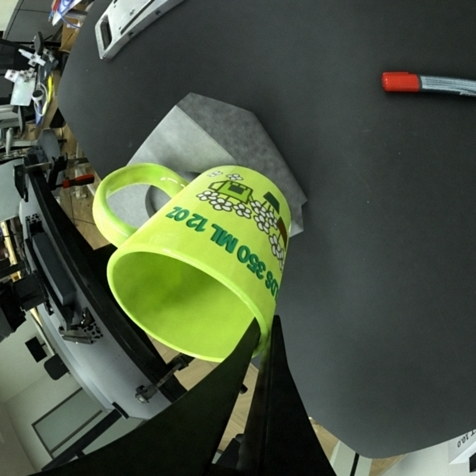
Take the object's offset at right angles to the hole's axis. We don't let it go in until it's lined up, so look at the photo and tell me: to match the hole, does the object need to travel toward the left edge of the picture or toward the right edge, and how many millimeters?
Toward the left edge, 33.5 mm

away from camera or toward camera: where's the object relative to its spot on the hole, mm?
toward camera, 21.7 mm

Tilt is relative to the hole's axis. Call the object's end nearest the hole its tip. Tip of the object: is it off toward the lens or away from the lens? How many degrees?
Away from the lens, 10°

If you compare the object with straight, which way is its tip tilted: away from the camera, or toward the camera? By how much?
Away from the camera, 10 degrees

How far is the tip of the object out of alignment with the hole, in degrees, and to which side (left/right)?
13 degrees, right

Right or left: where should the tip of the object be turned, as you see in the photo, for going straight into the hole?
left

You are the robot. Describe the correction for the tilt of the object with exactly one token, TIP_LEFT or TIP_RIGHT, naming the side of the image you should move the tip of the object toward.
TIP_LEFT
